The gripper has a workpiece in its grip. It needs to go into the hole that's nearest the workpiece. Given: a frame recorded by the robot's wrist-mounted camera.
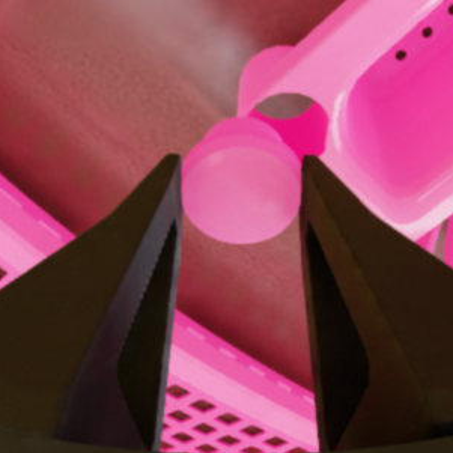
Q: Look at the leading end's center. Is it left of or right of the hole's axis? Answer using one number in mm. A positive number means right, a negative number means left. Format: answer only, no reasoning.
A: -12.2

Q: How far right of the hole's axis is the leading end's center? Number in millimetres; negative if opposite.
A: -12.2

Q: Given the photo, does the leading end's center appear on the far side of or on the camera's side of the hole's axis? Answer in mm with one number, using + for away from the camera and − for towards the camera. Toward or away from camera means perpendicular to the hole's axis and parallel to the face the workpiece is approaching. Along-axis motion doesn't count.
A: +2.3

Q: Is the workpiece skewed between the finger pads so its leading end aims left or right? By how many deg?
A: right, 1°

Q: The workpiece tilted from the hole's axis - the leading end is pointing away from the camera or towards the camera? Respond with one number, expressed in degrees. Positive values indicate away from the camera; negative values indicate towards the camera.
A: +1
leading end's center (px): (242, 154)
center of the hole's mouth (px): (287, 132)
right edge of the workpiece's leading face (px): (284, 153)
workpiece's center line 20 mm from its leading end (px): (241, 198)
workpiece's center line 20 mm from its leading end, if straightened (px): (240, 199)
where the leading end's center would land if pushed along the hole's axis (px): (243, 141)
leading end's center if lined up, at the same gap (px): (289, 145)
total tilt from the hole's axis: 1°
